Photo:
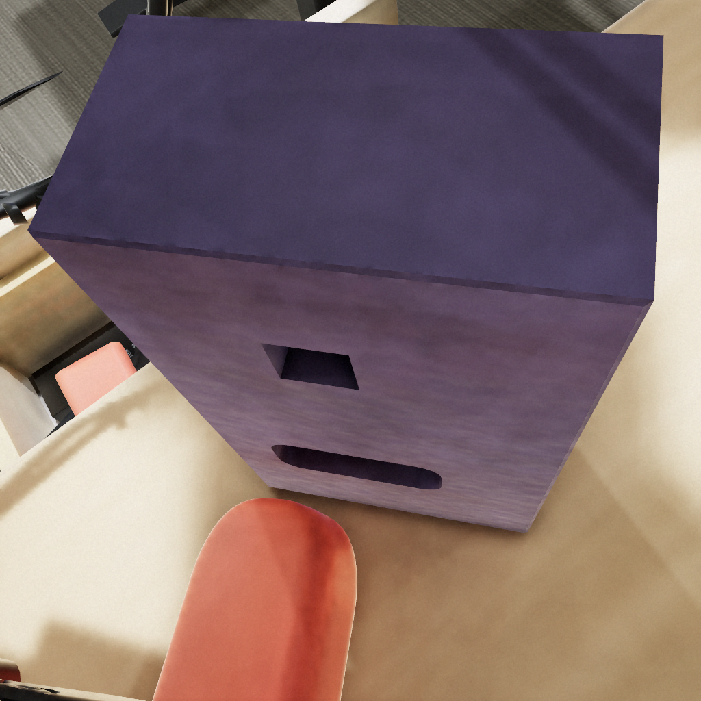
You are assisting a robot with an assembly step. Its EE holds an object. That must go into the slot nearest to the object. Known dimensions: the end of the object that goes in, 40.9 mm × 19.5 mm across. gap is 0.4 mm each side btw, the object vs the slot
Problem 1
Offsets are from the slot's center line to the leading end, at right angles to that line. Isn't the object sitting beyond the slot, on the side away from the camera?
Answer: Yes
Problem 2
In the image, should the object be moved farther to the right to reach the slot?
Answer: Yes
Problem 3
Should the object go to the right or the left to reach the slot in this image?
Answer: The right
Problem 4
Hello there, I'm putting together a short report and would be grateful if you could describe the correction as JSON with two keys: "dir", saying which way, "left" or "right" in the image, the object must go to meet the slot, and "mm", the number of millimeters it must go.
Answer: {"dir": "right", "mm": 13.5}
